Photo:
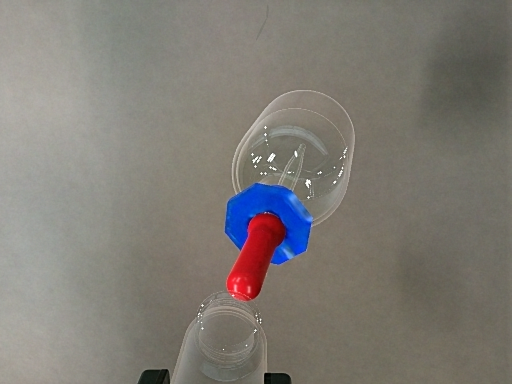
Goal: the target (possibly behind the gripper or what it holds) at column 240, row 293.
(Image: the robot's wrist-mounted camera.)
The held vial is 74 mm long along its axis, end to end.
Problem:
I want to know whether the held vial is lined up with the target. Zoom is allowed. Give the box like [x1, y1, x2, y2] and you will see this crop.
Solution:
[150, 224, 310, 384]
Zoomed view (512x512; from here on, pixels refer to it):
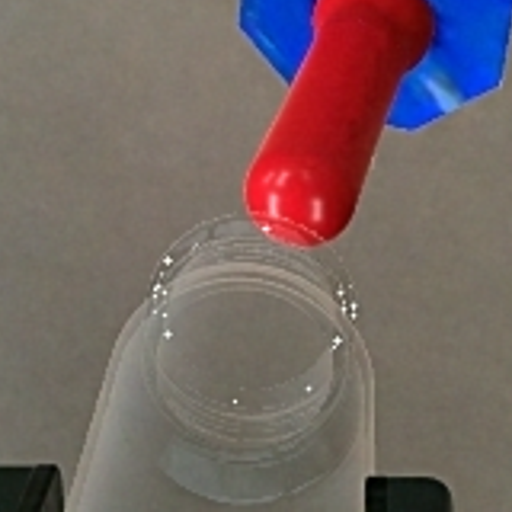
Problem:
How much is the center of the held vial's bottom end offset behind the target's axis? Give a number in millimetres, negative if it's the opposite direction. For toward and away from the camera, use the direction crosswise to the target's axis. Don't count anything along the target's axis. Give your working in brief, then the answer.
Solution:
Leading end at [252, 309], target at [289, 221]
Gap along the axis ≈ 6.0 mm
Pushed straight on, it lands at [267, 274]
Its miss has a component of 57.8 px away from the viewer
Scale that way ≈ 6.81 px/mm
Offset = 57.8 / 6.81 = 8.5 mm
So: +8.5
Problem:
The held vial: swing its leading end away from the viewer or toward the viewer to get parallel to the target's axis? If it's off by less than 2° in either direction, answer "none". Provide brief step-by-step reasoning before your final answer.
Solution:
If it were straight, the held vial would be seen about 44° from end-on
It's seen about 25° from end-on
Its rear end leans 44 - 25 = 19° toward the viewer, so its leading end points away from the viewer
So: toward
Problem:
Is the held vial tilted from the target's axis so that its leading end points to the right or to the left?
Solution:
left
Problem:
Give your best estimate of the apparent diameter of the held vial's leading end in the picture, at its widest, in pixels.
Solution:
213 px
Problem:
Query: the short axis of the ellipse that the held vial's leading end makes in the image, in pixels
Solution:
196 px
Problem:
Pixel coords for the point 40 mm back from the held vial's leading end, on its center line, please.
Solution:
[224, 504]
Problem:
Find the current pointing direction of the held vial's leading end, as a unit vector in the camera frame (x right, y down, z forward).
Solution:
[0.02, -0.21, 0.98]
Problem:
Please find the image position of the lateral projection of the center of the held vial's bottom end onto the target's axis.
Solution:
[274, 255]
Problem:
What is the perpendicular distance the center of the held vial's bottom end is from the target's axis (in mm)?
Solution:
8.5 mm
